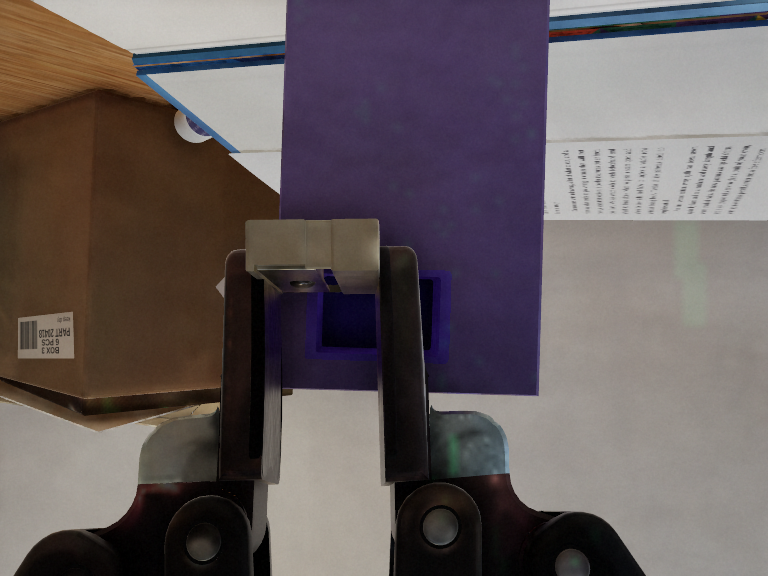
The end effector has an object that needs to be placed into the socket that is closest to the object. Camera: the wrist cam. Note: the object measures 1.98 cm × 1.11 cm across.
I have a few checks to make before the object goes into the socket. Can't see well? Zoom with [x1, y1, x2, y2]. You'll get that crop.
[70, 30, 480, 440]
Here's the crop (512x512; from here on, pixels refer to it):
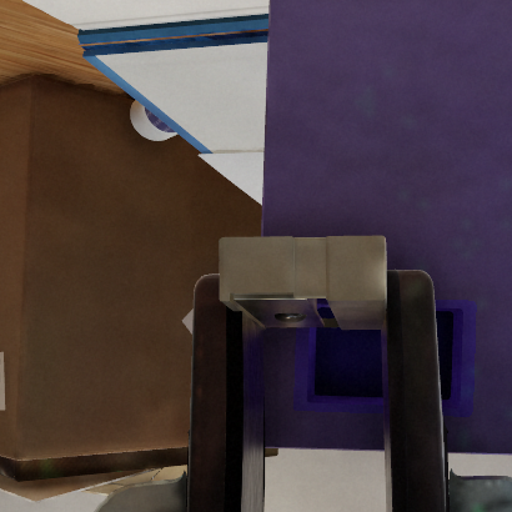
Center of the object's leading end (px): (322,293)
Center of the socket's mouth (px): (385,355)
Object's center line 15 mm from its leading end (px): (313,289)
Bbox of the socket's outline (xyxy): [306, 303, 463, 408]
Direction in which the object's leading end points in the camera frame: [0.00, 0.01, 1.00]
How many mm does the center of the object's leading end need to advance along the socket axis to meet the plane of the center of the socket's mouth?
Unclear when looking along the axis: probably 6 to 21 mm. A look from the side would settle it.
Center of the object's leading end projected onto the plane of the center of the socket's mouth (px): (325,296)
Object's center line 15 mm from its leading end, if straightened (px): (315,288)
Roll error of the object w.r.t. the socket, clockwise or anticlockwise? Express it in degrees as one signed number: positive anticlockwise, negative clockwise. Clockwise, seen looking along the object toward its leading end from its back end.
2
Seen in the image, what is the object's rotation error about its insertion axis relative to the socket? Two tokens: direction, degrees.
anticlockwise 2
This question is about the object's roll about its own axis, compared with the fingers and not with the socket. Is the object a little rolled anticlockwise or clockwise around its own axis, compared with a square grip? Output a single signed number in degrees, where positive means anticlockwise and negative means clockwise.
-1
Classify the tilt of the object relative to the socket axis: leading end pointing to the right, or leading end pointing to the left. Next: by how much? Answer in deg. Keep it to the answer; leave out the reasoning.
1° right
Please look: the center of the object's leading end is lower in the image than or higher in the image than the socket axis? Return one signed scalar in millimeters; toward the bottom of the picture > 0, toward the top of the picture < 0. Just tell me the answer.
-10
